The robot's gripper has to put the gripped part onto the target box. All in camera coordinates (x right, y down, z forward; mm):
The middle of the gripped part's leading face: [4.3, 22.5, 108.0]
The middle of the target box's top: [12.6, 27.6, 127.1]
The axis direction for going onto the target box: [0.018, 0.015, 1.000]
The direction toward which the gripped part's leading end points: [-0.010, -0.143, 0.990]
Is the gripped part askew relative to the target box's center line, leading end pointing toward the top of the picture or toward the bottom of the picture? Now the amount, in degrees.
Up, 9°
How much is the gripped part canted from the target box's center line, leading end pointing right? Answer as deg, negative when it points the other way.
-2
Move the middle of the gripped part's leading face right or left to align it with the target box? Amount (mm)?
Right, 8.0 mm
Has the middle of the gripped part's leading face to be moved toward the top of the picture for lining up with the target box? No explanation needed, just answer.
No
